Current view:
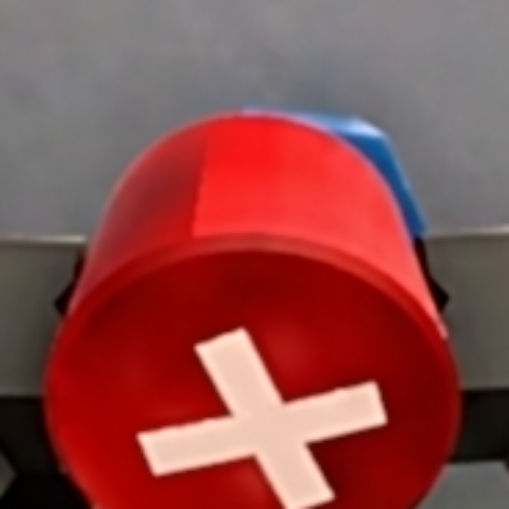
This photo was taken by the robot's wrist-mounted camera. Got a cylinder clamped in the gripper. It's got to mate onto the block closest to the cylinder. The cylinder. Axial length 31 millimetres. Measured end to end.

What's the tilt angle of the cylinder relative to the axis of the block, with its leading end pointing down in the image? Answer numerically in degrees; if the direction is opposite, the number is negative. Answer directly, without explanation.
-13
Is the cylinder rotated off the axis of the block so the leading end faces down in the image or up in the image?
up
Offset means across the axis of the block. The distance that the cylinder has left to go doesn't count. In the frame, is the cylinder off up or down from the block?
up
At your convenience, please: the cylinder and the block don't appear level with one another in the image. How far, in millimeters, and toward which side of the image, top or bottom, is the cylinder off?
Toward the top, 1.9 mm
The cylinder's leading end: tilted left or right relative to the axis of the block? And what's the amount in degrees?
0°
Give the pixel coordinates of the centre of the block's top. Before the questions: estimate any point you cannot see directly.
[299, 253]
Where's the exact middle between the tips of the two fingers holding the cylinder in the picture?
[252, 258]
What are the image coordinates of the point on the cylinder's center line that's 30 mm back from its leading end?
[252, 421]
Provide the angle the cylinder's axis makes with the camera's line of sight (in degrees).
24°
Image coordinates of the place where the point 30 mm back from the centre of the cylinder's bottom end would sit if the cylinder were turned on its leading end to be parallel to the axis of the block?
[249, 340]
